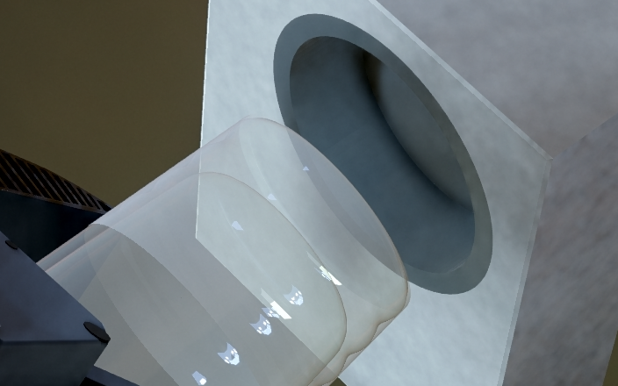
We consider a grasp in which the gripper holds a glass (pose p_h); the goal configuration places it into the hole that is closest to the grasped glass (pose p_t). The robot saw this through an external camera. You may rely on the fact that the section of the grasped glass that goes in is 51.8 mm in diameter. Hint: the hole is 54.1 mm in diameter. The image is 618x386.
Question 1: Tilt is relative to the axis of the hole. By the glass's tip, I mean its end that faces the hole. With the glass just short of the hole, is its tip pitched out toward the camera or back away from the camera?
Out toward the camera

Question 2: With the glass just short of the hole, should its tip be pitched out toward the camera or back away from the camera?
Back away from the camera

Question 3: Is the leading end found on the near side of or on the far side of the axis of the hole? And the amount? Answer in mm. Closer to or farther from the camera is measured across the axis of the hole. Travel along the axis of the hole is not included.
Far side, 3.2 mm

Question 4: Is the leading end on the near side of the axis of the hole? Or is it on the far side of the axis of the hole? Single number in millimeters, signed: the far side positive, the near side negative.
3.2

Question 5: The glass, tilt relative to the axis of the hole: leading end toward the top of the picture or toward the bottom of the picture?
Up

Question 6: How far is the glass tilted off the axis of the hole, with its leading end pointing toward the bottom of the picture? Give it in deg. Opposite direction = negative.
-6

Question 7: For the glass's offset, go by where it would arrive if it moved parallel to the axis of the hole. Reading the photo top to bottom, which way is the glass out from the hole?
Toward the bottom

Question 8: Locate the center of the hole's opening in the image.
[380, 156]

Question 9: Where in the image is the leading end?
[327, 210]

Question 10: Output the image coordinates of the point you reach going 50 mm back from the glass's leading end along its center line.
[138, 371]

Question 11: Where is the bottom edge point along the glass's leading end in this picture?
[407, 306]

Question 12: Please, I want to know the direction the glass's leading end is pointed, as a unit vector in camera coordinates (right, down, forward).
[0.72, -0.62, 0.31]

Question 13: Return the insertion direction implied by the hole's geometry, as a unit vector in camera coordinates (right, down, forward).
[0.74, -0.51, 0.44]

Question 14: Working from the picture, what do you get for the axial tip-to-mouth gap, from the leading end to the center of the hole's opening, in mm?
14.7 mm

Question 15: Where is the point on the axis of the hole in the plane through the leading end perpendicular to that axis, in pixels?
[324, 193]

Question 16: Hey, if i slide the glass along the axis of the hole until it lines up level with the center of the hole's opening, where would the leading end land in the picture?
[382, 173]

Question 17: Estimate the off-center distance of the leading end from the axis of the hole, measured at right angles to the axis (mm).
4.4 mm
